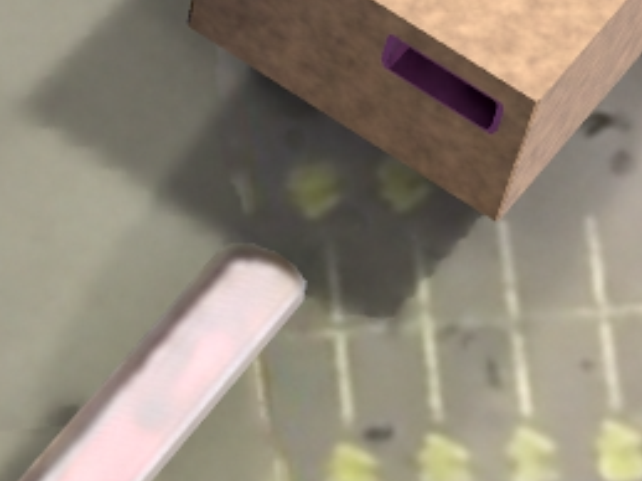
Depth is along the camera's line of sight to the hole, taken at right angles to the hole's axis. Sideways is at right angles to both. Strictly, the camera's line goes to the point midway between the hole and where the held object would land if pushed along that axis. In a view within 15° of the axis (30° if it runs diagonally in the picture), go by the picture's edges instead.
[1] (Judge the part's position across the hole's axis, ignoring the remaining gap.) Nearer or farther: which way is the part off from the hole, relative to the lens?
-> Farther

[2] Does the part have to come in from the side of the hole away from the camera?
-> Yes

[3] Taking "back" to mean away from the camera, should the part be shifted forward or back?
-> forward

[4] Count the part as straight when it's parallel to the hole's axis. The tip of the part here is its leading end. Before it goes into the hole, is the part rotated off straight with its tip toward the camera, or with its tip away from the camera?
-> It's rotated with its tip toward the camera.

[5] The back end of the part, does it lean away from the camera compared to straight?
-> Yes

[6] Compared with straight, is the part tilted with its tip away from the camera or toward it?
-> It's tilted with its tip toward the camera.

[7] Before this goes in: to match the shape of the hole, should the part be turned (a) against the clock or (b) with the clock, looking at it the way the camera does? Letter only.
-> b

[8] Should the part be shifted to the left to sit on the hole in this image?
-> No

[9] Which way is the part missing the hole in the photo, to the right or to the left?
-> It's missing it to the left.

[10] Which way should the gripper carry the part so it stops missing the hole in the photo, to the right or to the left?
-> It should carry it to the right.
